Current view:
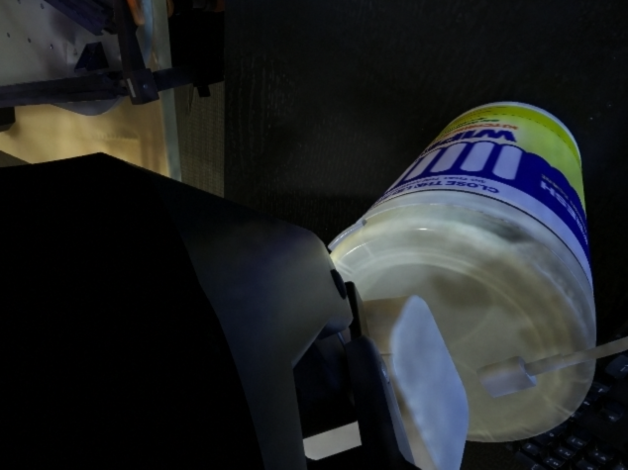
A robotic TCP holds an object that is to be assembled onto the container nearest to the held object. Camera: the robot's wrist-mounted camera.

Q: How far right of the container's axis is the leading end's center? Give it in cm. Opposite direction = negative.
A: -1.43
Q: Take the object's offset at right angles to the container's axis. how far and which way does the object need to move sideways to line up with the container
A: 14.3 mm right
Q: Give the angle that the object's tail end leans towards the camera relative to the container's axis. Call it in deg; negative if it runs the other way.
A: 1
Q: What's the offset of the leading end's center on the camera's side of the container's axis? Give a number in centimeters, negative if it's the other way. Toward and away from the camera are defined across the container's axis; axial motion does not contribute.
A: 2.31
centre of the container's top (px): (430, 343)
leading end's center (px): (379, 348)
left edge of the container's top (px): (315, 285)
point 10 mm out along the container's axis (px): (423, 360)
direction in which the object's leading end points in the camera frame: [0.47, -0.44, 0.77]
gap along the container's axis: 3.63 cm
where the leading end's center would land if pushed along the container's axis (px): (414, 283)
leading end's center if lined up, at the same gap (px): (401, 416)
